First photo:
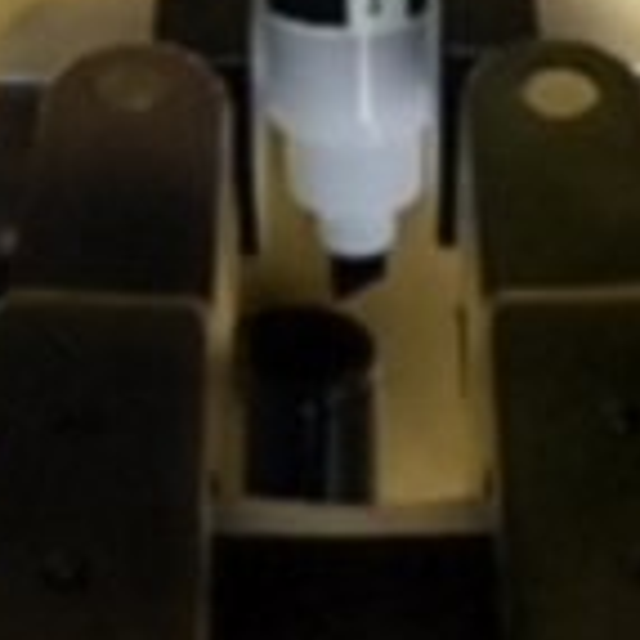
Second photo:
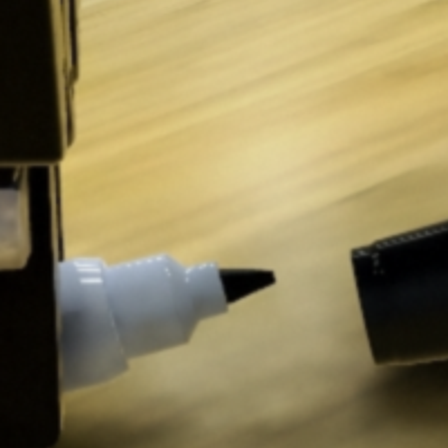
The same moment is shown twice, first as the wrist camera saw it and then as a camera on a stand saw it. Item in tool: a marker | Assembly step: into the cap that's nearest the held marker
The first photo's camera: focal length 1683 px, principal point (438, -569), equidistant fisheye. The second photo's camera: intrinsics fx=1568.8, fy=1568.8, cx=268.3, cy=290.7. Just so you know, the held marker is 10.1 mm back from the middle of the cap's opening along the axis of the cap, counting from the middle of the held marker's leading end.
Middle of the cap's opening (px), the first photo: (301, 344)
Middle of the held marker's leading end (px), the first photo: (350, 296)
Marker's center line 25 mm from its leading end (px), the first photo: (342, 68)
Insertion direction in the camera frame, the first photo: [-0.08, 0.99, 0.09]
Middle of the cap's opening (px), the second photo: (362, 308)
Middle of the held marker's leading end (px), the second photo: (274, 274)
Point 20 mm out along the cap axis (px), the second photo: (207, 341)
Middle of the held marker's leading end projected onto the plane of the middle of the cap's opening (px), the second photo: (351, 257)
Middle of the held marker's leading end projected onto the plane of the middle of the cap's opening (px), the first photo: (344, 377)
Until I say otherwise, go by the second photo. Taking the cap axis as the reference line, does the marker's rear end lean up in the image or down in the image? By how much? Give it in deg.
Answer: Down, 2.3°
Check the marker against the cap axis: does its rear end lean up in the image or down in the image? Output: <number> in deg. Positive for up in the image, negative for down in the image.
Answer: -2.3
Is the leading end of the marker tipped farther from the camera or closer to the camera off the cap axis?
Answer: Farther
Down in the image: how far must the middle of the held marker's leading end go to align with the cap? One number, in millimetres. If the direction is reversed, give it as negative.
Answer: 6.5
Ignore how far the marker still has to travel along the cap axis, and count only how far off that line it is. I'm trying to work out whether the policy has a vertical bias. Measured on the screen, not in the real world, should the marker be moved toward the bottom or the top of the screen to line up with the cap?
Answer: Bottom
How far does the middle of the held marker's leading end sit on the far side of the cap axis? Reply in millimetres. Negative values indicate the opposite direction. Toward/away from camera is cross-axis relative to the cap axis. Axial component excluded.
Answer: 1.7
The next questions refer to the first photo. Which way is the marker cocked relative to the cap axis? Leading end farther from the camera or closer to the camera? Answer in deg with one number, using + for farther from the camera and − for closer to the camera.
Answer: -0.3
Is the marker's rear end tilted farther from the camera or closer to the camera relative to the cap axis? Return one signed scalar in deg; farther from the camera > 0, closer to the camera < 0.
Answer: 0.3
